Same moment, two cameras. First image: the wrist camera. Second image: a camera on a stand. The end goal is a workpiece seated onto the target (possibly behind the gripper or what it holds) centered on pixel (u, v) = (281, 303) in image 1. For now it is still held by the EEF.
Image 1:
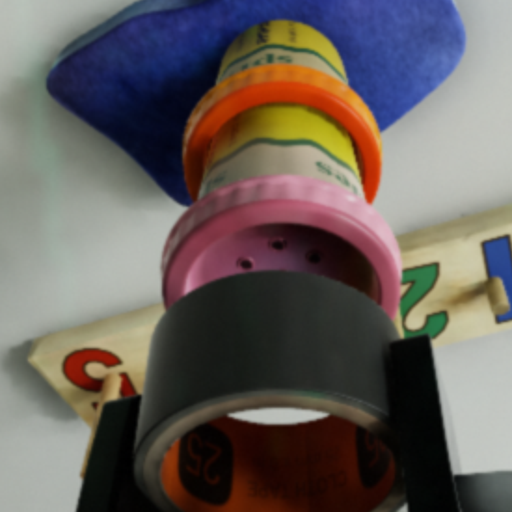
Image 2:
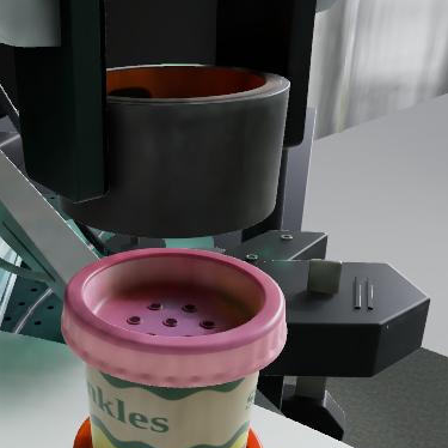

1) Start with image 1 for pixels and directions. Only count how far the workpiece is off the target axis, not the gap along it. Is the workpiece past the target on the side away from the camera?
No
